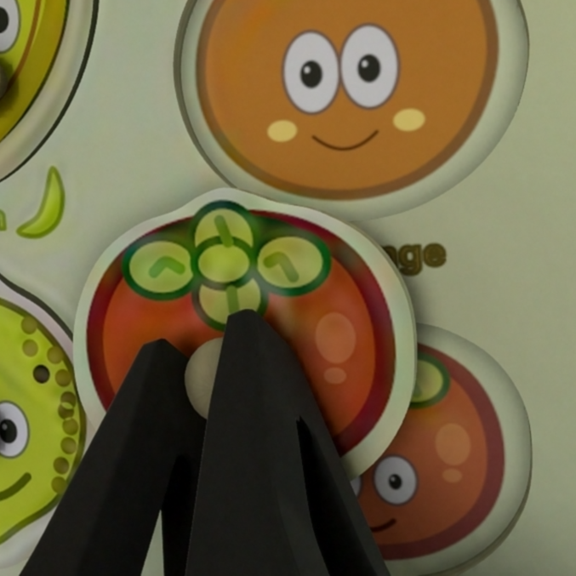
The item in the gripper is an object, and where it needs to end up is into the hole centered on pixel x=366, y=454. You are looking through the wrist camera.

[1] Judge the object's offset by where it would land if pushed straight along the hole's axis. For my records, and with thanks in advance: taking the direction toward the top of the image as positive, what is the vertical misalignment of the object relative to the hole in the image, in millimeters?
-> +20.9 mm
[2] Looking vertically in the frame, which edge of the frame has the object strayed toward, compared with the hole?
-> The top edge
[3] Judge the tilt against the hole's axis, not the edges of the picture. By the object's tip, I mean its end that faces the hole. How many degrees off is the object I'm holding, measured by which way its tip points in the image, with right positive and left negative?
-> 2°
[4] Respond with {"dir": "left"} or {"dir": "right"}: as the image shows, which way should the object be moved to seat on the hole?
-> {"dir": "right"}
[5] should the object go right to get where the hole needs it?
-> yes
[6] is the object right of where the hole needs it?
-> no
